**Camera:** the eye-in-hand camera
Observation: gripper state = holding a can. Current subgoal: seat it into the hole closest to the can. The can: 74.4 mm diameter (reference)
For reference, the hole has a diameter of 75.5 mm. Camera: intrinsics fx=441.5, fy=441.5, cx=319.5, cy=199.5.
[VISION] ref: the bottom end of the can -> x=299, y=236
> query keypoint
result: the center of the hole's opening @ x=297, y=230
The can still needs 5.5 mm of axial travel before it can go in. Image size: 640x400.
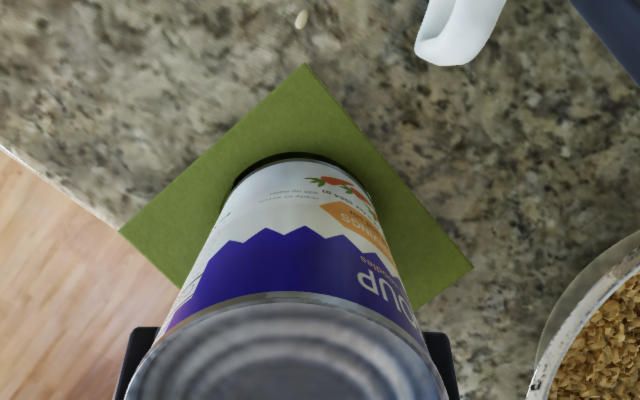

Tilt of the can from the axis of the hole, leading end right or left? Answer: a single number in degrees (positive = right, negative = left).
0
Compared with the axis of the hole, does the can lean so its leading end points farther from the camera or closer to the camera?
closer
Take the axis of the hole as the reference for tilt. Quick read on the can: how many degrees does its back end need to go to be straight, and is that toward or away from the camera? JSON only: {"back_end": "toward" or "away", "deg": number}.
{"back_end": "toward", "deg": 3}
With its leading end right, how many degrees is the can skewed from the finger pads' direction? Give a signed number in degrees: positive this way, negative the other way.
1
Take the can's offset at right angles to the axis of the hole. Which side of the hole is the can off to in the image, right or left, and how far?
Right, 1.1 mm
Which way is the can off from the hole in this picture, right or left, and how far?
Right, 1.1 mm
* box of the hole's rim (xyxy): [217, 152, 376, 301]
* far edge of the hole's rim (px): x=292, y=301
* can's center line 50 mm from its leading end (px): x=296, y=294
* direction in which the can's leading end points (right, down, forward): [-0.02, -0.34, 0.94]
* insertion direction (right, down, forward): [-0.02, -0.29, 0.96]
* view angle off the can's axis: 24°
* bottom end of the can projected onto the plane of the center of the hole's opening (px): x=299, y=231
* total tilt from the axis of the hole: 3°
